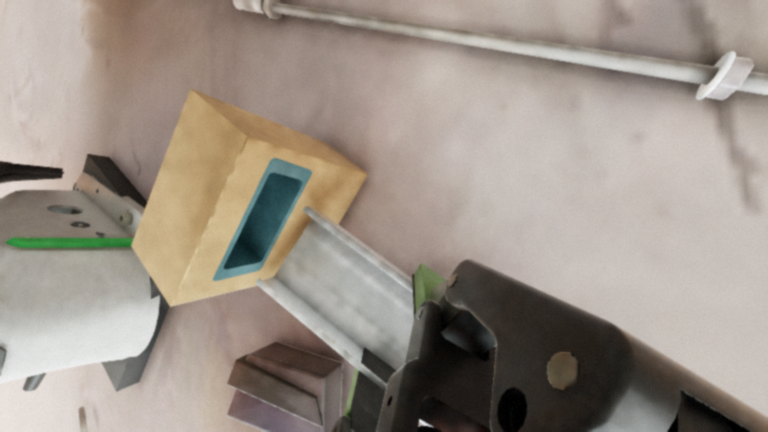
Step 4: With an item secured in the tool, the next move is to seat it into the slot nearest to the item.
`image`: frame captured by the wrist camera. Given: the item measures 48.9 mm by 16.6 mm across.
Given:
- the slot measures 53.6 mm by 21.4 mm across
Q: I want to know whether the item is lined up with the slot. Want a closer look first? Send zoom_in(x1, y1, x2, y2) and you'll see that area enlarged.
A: zoom_in(160, 100, 460, 400)
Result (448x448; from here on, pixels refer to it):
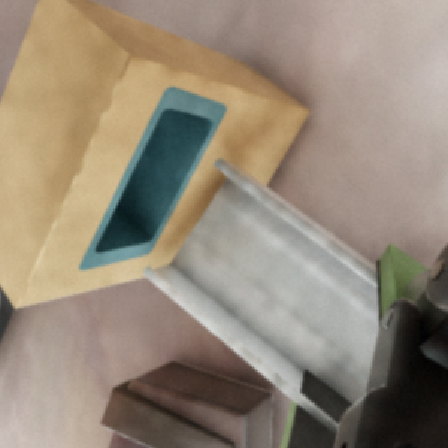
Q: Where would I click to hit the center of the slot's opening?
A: (156, 184)
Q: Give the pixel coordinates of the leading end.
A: (191, 215)
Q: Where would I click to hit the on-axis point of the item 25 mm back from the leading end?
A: (245, 257)
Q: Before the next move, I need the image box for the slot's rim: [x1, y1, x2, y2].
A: [93, 107, 216, 253]
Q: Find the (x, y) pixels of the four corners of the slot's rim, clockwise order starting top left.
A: (164, 107), (216, 118), (150, 244), (93, 253)
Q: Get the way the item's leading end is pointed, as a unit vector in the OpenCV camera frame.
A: [-0.81, -0.56, 0.18]
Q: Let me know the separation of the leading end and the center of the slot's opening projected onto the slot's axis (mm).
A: 5 mm
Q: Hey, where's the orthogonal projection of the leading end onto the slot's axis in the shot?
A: (165, 193)
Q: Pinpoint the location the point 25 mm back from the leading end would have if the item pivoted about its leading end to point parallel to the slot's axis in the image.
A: (236, 260)
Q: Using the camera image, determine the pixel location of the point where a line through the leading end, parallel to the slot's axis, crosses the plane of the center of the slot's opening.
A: (183, 206)
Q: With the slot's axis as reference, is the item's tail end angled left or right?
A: right
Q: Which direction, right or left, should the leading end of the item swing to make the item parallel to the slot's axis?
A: right
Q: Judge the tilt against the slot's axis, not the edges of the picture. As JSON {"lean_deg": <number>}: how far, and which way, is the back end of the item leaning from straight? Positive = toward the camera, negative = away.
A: {"lean_deg": -10}
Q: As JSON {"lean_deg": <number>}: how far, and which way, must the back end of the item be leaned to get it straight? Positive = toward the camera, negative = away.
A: {"lean_deg": 10}
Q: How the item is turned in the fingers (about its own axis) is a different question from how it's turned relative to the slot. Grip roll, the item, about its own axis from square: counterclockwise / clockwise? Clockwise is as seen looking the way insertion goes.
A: clockwise
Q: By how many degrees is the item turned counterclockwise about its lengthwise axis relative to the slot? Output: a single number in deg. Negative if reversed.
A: -10
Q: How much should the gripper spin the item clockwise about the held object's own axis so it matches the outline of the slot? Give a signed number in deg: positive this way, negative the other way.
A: -10
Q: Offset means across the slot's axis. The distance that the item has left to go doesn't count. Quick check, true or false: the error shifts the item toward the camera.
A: False
